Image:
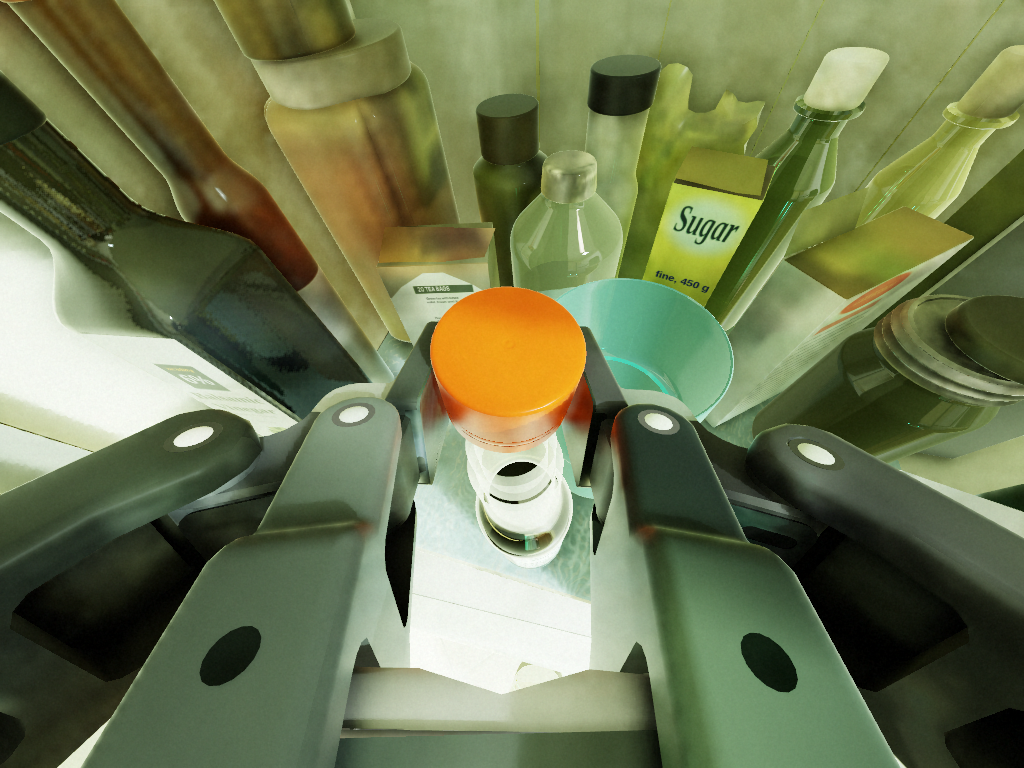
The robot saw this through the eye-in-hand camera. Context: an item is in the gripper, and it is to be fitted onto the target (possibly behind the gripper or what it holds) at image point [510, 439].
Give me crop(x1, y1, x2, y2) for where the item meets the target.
crop(390, 240, 620, 470)
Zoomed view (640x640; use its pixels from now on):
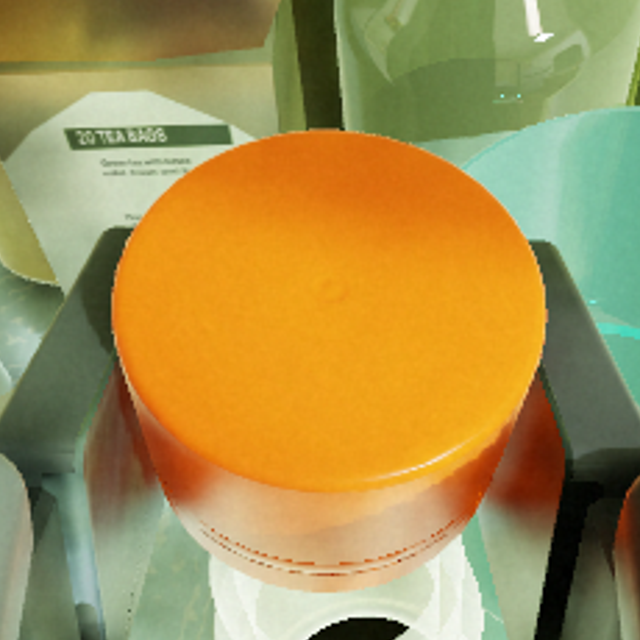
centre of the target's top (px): (336,556)
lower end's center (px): (325,427)
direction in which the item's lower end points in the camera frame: [-0.03, 0.47, 0.88]
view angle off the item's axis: 27°
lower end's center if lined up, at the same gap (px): (322,492)
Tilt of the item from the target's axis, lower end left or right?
left
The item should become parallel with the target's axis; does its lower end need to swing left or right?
right
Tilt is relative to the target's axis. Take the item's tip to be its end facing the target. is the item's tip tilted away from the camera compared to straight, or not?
yes
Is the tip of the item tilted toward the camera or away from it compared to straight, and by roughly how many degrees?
Away from the camera, 5°
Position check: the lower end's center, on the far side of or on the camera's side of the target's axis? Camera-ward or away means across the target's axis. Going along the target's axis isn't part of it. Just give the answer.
far side
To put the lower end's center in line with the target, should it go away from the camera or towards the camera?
towards
